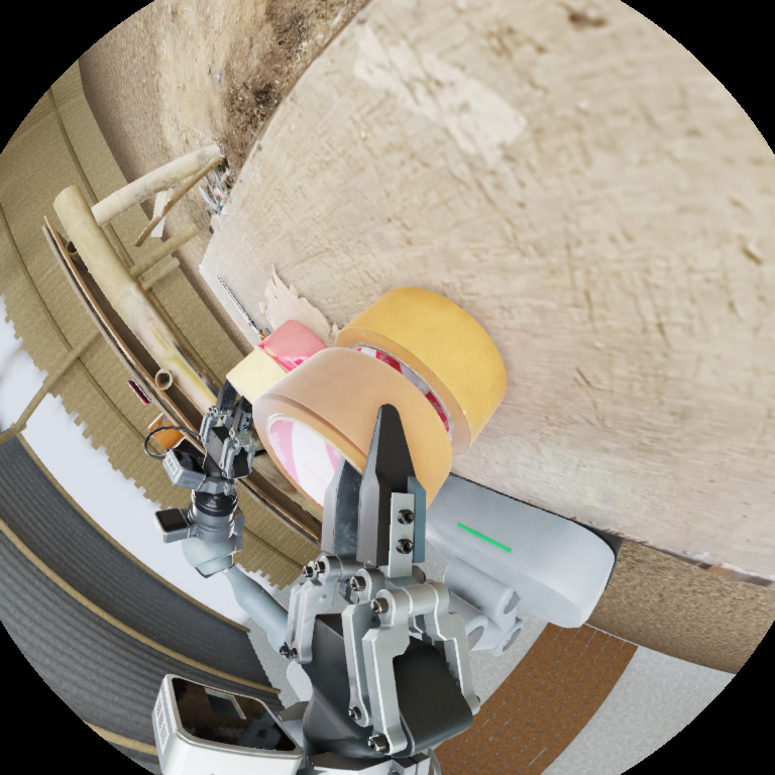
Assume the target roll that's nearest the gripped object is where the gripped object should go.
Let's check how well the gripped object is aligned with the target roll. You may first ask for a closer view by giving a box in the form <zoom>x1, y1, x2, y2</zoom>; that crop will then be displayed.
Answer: <zoom>220, 270, 510, 560</zoom>
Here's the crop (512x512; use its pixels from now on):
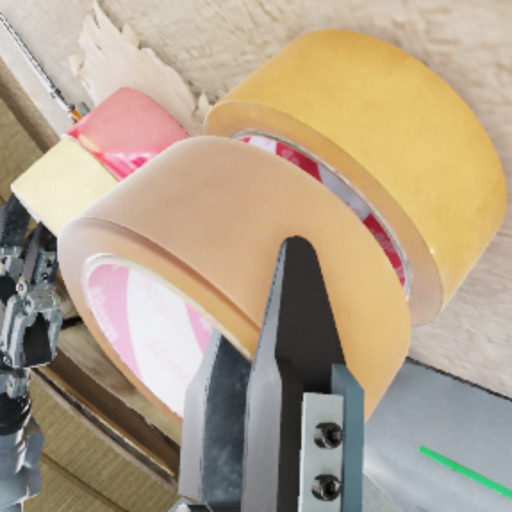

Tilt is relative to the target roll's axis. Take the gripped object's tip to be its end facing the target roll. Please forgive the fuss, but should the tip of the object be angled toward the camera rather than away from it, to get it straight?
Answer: Yes

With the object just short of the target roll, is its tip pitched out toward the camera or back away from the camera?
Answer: Back away from the camera

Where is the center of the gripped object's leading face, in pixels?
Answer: (264, 277)

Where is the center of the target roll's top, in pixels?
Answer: (311, 226)

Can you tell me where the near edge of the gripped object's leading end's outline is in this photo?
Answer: (340, 196)

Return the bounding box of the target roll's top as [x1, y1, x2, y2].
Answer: [202, 101, 443, 328]

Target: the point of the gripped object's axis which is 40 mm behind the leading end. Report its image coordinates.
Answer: (185, 362)

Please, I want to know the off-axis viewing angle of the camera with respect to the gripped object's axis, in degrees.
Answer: 58°

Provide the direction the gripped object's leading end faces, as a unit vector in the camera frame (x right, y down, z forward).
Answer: [0.54, -0.54, 0.64]

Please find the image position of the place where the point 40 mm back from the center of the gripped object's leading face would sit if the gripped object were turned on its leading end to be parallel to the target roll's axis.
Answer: (180, 367)

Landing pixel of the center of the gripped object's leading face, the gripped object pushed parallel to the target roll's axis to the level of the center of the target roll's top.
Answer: (311, 227)

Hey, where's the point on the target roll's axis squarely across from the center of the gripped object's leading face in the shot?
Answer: (264, 276)
